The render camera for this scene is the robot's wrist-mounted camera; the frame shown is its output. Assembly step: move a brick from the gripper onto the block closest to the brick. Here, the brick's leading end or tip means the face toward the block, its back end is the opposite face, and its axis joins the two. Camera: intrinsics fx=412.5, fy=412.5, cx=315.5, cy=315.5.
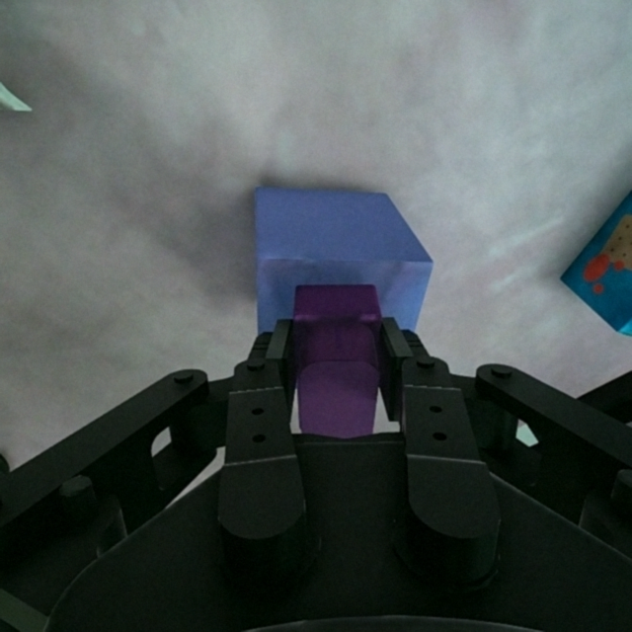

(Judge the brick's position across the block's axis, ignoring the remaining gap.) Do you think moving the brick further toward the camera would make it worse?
No

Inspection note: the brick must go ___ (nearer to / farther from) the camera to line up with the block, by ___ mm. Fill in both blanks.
Nearer to, 3.2 mm

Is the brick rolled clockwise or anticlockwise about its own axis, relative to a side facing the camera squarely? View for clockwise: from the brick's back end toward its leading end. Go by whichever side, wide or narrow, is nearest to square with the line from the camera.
Clockwise

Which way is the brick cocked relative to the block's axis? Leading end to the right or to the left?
Right

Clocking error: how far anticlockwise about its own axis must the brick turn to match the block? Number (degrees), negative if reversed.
-5

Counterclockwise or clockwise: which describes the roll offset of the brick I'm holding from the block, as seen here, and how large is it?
Counterclockwise, 5°.

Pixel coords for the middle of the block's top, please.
(339, 331)

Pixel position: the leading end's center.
(334, 347)

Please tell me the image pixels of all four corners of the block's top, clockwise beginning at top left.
(255, 258), (436, 258), (400, 385), (258, 392)

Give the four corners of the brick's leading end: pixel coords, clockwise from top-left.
(294, 284), (376, 284), (365, 398), (300, 398)

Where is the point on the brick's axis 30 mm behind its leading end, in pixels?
(337, 404)

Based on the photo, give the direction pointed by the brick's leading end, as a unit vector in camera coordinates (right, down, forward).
[0.00, -0.61, 0.79]

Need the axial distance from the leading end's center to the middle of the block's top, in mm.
5.5 mm

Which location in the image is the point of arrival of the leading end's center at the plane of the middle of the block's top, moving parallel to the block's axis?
(332, 339)
